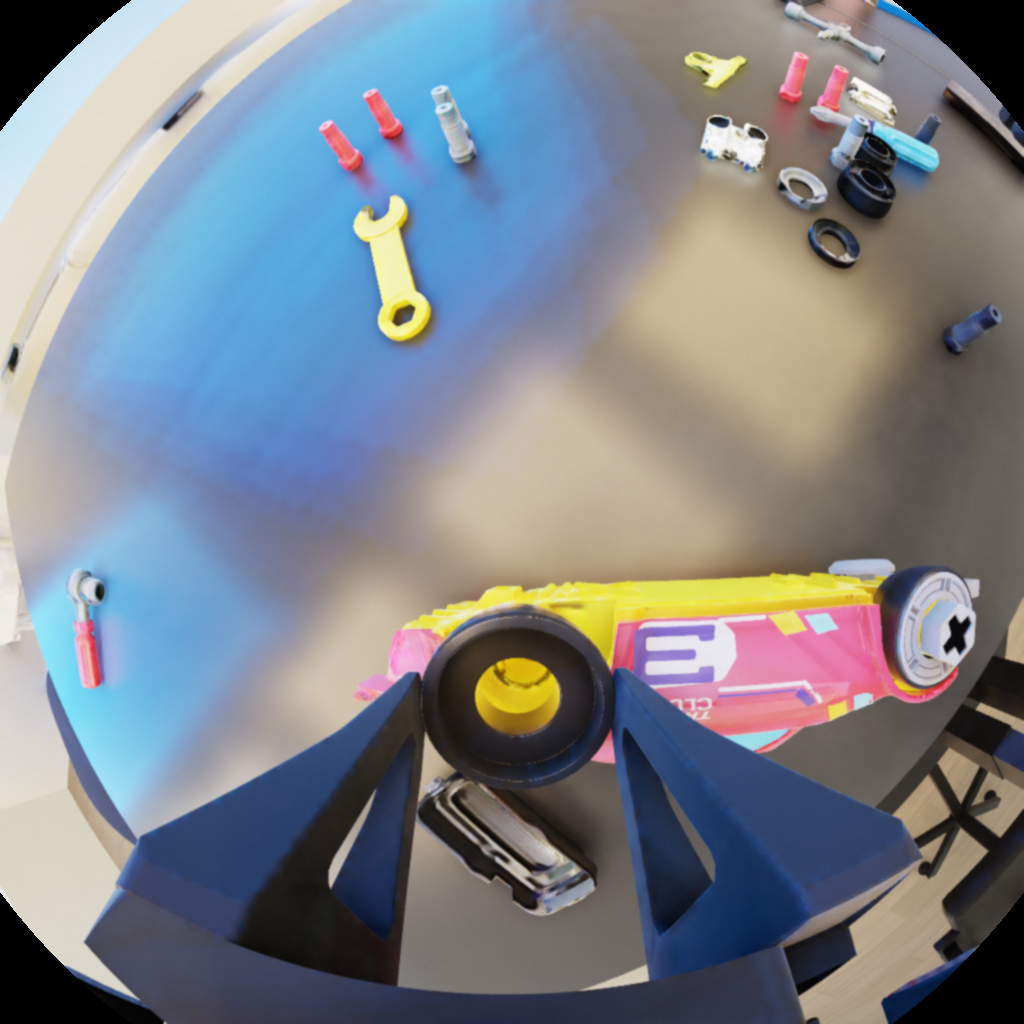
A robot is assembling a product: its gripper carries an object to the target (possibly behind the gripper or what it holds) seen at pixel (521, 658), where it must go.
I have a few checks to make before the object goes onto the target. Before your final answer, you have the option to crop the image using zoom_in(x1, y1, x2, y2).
zoom_in(380, 530, 620, 770)
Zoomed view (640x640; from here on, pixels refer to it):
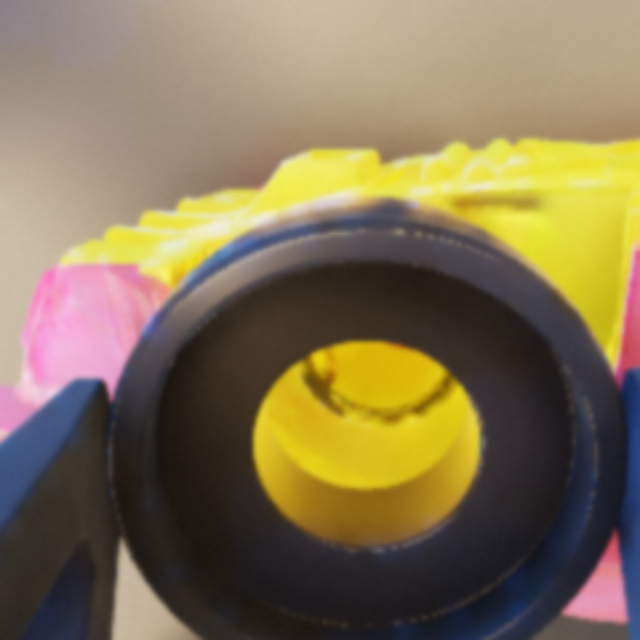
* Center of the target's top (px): (377, 343)
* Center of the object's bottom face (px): (366, 397)
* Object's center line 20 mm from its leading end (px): (367, 466)
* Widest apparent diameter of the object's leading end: 415 px
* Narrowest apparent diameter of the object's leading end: 382 px
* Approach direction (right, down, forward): [0.20, 0.07, 0.98]
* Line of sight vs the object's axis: 19°
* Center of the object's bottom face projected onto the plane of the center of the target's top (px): (374, 384)
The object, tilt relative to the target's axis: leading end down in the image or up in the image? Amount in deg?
Up, 1°
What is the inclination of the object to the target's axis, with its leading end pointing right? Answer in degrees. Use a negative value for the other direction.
-11
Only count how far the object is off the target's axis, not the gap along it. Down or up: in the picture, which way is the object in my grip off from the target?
down
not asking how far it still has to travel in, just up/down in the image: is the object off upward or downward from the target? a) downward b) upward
a
